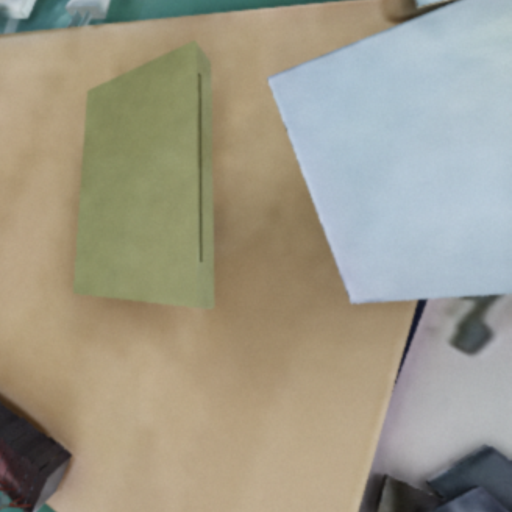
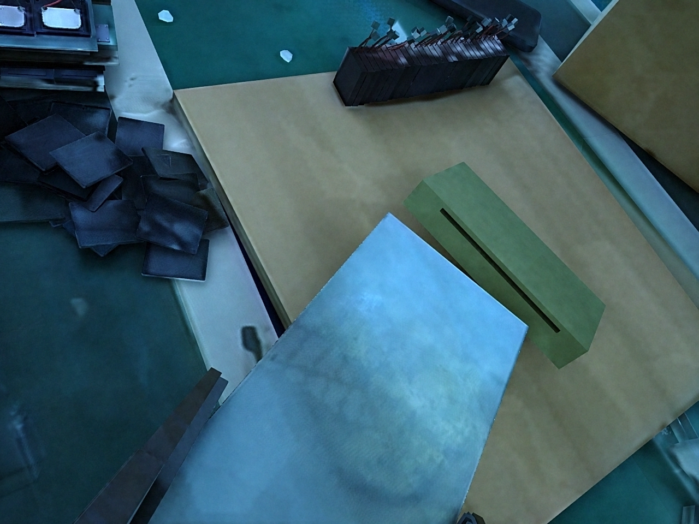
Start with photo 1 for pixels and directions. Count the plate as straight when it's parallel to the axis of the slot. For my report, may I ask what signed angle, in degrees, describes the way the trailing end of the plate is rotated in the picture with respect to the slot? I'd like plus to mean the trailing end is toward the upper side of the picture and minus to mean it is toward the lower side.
+7°
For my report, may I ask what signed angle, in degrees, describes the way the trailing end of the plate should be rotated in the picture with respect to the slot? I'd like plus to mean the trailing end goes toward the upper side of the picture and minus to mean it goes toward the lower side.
-7°
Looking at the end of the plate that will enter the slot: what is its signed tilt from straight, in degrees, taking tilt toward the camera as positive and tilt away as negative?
14°
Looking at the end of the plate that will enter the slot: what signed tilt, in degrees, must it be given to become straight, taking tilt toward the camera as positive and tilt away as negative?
-14°
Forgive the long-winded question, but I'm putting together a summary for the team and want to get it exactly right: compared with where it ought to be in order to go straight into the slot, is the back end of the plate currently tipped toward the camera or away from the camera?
Away
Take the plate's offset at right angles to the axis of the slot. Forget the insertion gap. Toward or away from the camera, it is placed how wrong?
Too much toward the camera
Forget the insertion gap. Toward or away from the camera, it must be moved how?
Away from the camera
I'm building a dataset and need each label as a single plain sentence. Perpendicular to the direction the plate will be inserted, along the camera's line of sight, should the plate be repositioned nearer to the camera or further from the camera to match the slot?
It should be repositioned further from the camera.
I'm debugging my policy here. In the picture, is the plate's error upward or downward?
Downward
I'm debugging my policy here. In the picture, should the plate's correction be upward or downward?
Upward
